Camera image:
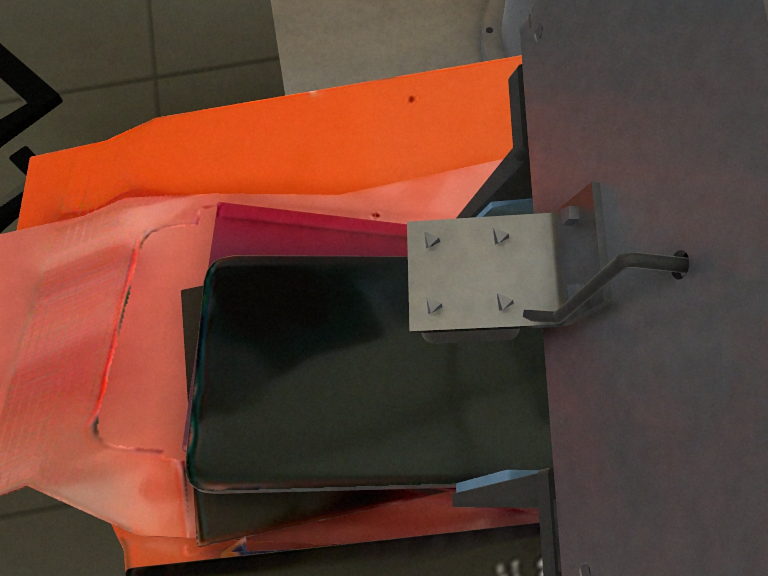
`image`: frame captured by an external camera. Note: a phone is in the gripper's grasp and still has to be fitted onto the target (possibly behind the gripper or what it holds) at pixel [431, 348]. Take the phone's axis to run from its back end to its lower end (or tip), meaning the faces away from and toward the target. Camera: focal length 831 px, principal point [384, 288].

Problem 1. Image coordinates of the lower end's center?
[426, 367]
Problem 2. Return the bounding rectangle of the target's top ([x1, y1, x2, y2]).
[160, 200, 684, 523]
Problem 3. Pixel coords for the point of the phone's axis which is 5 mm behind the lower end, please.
[425, 363]
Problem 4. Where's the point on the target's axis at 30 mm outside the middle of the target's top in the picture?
[433, 319]
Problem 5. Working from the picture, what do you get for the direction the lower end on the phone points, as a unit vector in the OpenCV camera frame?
[0.08, 0.35, 0.93]
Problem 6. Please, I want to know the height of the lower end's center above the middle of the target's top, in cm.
0.61 cm
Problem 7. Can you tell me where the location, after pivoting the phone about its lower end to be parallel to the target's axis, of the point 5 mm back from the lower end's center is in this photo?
[426, 362]
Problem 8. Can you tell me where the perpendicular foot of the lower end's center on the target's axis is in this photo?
[431, 342]
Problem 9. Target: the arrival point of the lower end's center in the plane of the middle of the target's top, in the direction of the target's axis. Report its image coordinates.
[425, 372]
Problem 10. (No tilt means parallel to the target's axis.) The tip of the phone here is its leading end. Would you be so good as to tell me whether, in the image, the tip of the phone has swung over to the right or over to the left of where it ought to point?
It has swung 3° over to the right.
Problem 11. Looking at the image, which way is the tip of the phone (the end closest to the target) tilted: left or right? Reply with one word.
right
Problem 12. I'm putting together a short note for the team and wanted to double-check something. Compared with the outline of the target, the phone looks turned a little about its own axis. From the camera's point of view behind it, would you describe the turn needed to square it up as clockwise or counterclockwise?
Clockwise
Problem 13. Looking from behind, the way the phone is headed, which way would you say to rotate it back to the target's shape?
Clockwise.
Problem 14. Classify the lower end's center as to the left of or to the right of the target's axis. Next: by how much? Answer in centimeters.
Left, 0.14 cm
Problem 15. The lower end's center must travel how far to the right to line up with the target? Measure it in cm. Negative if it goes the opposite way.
+0.14
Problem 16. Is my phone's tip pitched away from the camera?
Yes.
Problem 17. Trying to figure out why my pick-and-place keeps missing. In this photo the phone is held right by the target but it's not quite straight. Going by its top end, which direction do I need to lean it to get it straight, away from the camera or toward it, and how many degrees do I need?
Away from the camera, 2°
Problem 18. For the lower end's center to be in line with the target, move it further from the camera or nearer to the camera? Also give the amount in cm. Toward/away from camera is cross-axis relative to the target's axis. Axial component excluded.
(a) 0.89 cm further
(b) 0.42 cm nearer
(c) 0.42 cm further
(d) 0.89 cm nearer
a
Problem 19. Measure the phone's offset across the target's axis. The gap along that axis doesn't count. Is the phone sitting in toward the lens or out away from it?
in
